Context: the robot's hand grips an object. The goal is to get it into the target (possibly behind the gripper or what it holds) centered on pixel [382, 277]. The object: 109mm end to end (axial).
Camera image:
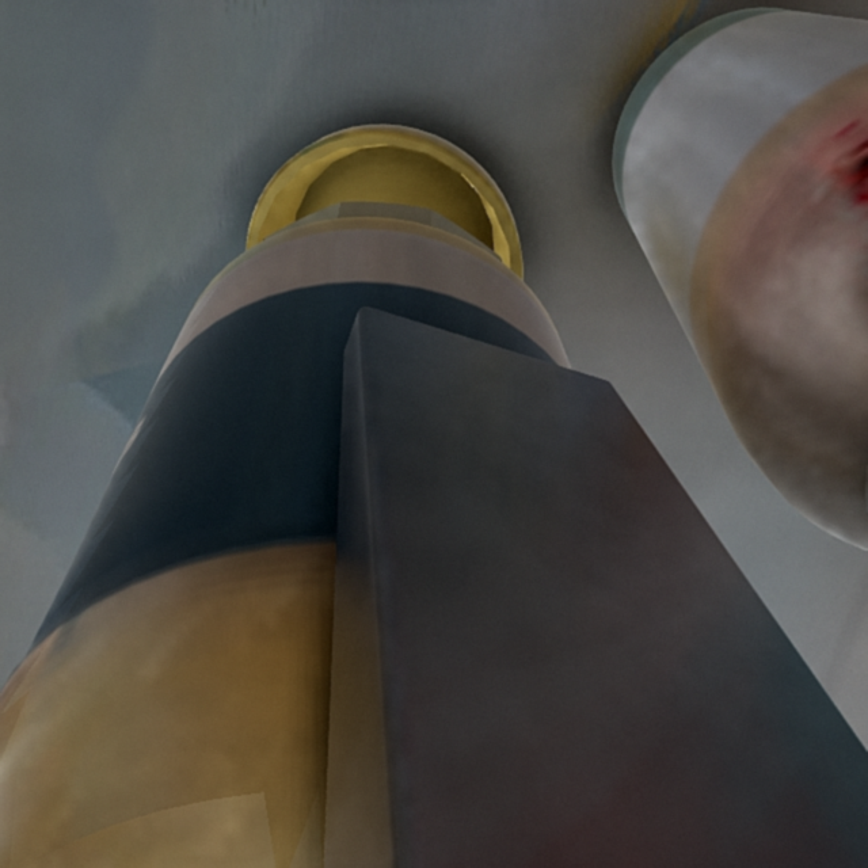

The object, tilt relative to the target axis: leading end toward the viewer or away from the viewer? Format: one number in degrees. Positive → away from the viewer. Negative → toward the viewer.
-1
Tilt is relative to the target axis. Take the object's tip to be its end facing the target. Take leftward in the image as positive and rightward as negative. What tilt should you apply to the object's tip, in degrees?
-7°
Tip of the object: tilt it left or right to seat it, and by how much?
Right by 7°
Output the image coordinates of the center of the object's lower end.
(376, 348)
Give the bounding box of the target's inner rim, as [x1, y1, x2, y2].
[256, 143, 511, 393]
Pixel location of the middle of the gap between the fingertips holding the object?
(356, 628)
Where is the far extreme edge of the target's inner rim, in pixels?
(346, 385)
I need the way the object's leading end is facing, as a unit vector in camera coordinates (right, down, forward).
[-0.04, -0.54, 0.84]
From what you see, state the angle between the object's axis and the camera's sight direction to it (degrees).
27
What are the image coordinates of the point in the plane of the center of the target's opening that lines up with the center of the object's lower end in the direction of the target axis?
(398, 279)
